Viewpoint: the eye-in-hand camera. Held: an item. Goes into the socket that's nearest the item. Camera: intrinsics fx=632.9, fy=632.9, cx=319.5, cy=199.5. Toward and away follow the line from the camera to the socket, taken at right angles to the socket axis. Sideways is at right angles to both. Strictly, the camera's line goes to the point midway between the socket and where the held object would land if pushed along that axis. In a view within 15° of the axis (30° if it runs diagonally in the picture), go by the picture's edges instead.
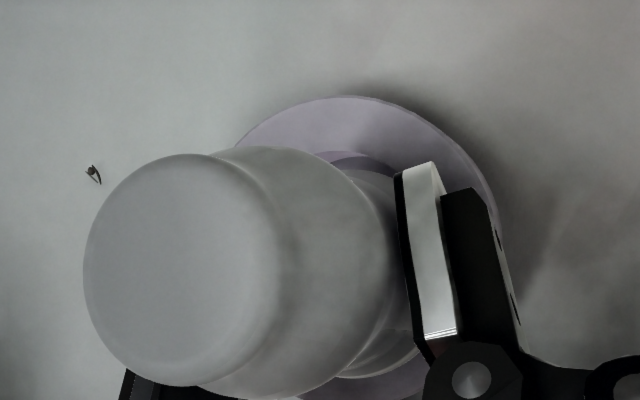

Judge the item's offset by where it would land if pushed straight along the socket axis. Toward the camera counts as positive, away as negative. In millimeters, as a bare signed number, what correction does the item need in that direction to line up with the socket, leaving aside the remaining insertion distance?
-2.6
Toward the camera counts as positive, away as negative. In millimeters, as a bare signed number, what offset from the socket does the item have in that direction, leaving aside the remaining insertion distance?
2.6
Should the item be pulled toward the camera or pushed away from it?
pushed
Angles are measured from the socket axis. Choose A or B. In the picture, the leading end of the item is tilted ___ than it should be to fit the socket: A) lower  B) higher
A
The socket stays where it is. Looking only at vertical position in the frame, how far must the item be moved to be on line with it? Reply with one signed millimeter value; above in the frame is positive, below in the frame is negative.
+5.2 mm
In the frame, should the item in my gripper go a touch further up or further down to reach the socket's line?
up
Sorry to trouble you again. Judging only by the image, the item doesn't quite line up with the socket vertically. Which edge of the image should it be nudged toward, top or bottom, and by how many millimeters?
Top, 5.2 mm
